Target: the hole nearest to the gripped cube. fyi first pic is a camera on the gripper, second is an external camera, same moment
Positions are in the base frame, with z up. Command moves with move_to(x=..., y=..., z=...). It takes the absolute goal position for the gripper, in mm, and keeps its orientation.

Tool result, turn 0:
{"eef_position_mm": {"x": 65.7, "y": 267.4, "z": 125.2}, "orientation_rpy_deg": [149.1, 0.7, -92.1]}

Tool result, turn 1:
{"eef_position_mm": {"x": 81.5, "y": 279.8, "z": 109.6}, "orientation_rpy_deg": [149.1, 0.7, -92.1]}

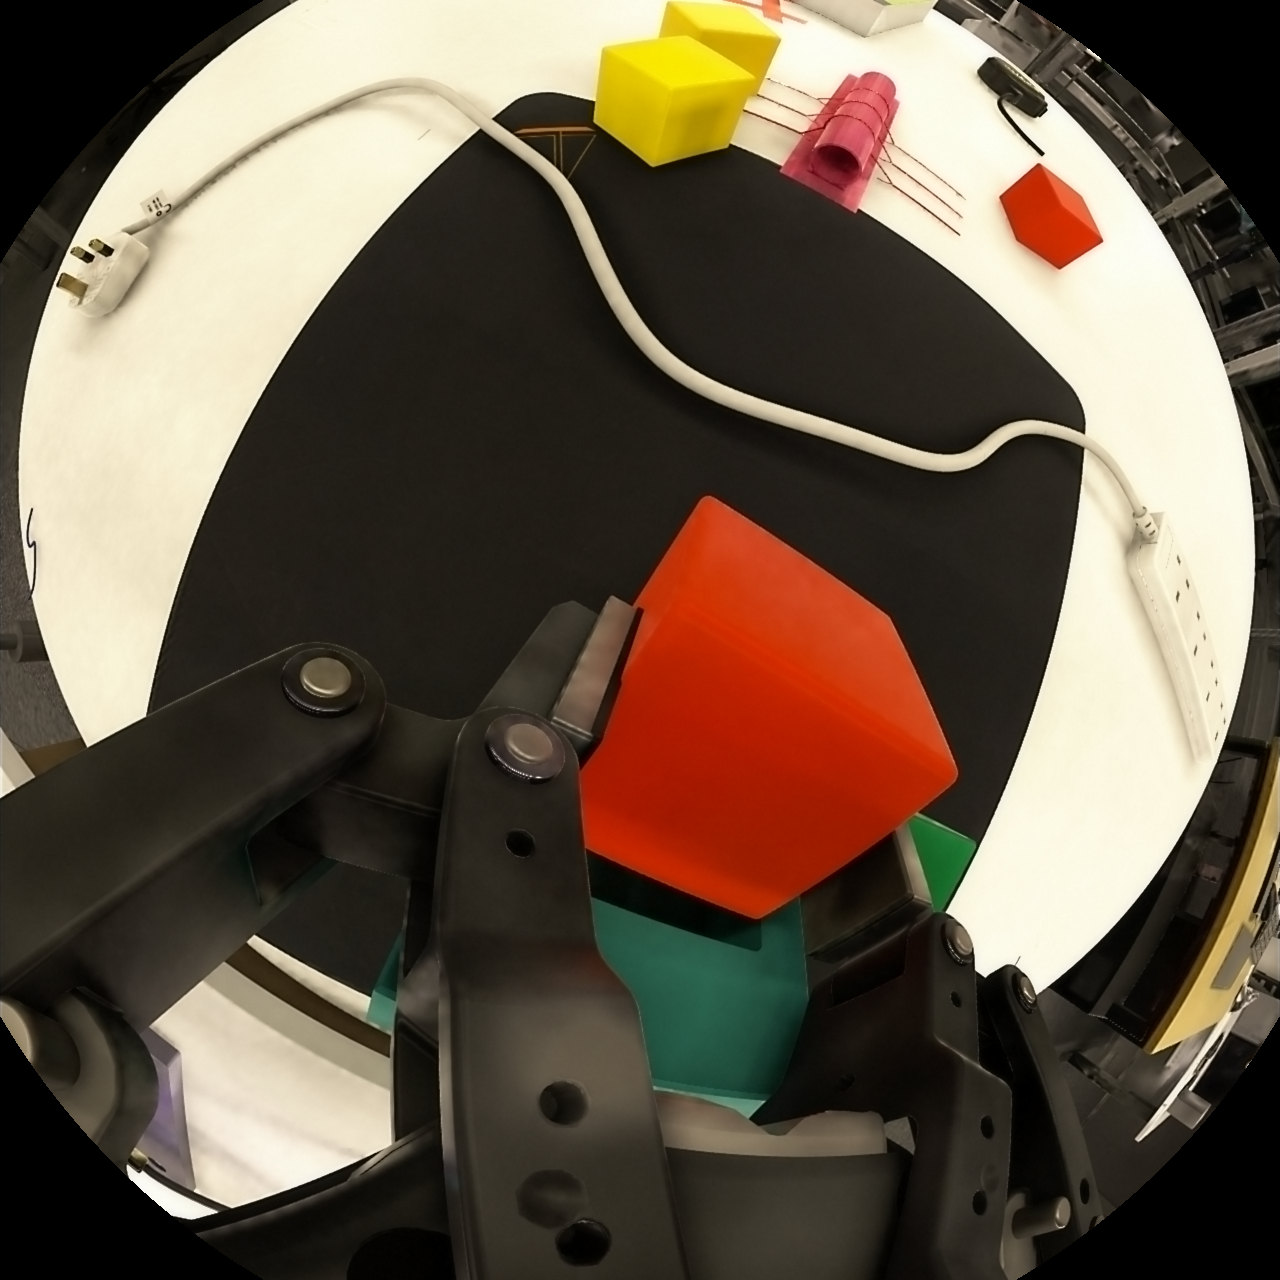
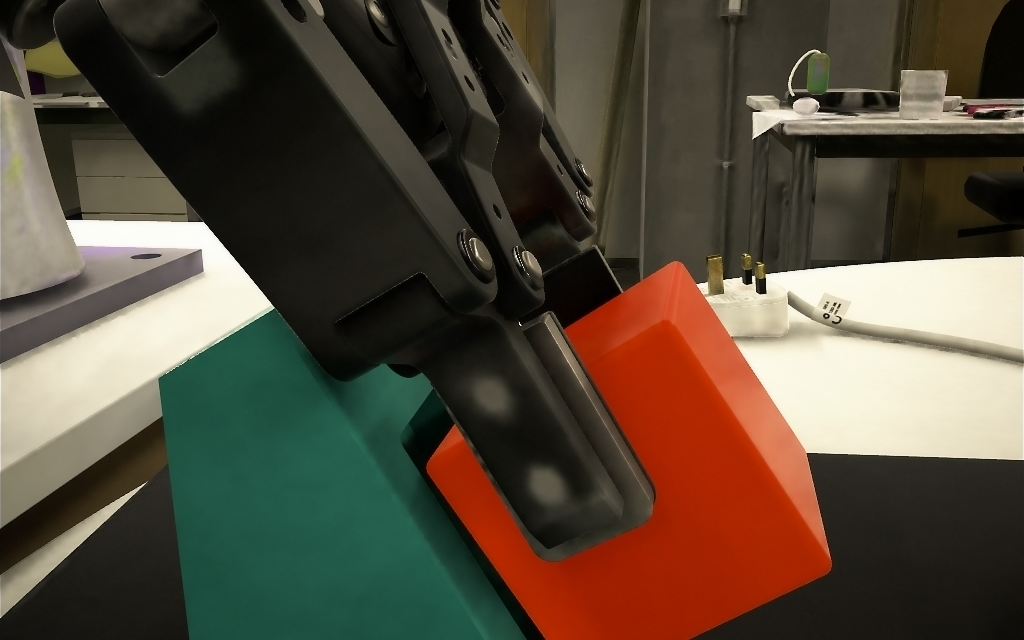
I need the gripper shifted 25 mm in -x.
move_to(x=56.5, y=279.8, z=109.6)
